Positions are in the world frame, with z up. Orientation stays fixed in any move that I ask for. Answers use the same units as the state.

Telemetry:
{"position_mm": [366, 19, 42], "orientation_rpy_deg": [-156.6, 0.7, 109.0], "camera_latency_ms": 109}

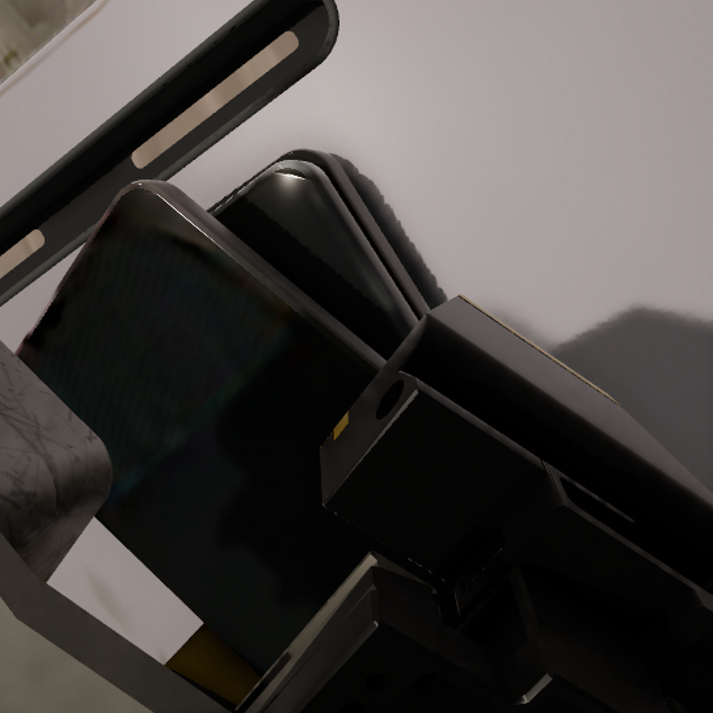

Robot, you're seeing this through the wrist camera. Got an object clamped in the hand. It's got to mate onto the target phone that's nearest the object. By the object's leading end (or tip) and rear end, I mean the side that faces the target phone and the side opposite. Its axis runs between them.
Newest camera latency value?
109 ms
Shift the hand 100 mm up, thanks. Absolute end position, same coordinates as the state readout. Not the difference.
[366, 19, 142]
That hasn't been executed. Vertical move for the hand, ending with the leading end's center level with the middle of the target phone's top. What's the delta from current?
[0, 0, -15]
